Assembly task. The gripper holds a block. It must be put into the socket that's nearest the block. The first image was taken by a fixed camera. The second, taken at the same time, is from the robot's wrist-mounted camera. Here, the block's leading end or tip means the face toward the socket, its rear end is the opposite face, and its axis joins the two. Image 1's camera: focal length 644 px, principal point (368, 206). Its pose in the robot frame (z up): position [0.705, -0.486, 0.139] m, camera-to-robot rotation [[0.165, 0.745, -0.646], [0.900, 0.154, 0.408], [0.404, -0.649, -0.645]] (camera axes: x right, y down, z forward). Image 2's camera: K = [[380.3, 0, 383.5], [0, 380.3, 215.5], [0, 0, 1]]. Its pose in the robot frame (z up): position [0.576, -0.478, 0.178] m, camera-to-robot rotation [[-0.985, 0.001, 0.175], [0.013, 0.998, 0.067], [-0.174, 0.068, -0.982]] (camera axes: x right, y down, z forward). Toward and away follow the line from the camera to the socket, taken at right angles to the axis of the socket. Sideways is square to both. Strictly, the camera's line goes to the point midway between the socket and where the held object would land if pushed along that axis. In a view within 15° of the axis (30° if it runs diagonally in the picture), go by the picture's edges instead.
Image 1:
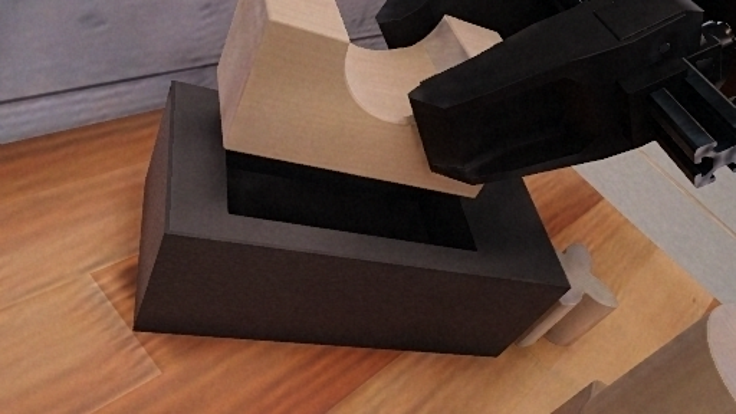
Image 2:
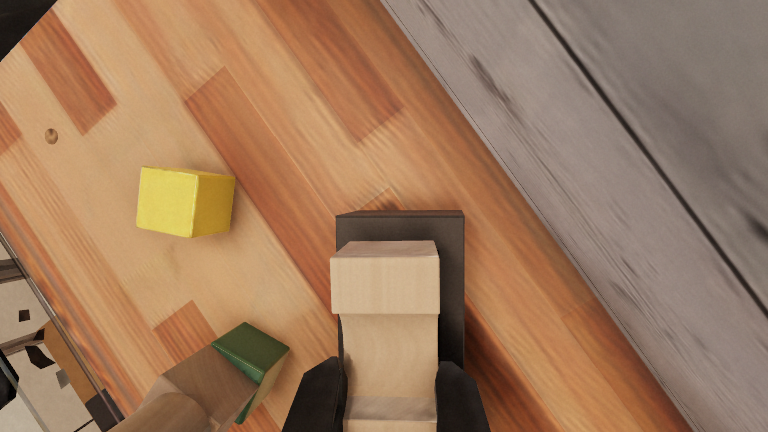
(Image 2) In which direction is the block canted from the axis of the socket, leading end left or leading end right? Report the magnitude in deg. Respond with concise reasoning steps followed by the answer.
Leading end at (393, 327)
20 mm back along its center line: (389, 352)
If it were straight, that would be at (383, 351)
The difference has a component of 6.0 px right
At about 3.45 px/mm, that's 6.0 / 3.45 = 1.7 mm
Its rear end leans asin(1.7 / 20) = 5° that way, so its leading end points left
Answer: 5 degrees left

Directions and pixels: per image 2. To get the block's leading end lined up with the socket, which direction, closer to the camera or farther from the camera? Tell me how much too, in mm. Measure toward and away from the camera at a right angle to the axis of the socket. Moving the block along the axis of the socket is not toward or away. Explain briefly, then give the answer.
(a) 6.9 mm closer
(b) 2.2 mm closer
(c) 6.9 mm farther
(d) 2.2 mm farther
Image 2: leading end at (393, 327), socket at (396, 332)
Image 1: leading end at (347, 136), socket at (353, 183)
Let g be the gap along the axis, d the offset away from image 2's camera, and s the offset to the right in image 2
s ≈ -1.8 mm
In image 2 it looks -1.2 mm out along the axis: 0.38 g + 0.92 d + 0.01 s = -1.2
In image 1 it looks 8.9 mm out along the axis: 0.78 g + 0.08 d + 0.62 s = 8.9
Solving: g = 13.5 mm, d = -6.9 mm
Answer: c

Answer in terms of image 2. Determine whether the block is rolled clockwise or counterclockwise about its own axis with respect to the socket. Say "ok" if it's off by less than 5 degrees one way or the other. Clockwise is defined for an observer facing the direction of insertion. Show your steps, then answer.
Across its leading end, its midline runs from (351, 326) to (435, 327)
Matched to the socket, that would run from (351, 326) to (435, 328)
So it's rolled about 1° counterclockwise
Answer: ok
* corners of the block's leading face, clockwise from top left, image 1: (216, 70), (439, 126), (475, 199), (222, 150)
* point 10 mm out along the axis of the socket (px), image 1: (369, 155)
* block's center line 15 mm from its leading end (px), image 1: (374, 83)
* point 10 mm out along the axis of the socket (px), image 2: (392, 342)
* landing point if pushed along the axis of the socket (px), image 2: (398, 314)
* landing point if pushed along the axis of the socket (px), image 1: (326, 176)

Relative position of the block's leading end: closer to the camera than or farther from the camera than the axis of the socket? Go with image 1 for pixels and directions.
closer

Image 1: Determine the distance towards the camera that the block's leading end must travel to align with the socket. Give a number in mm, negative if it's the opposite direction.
-2.5
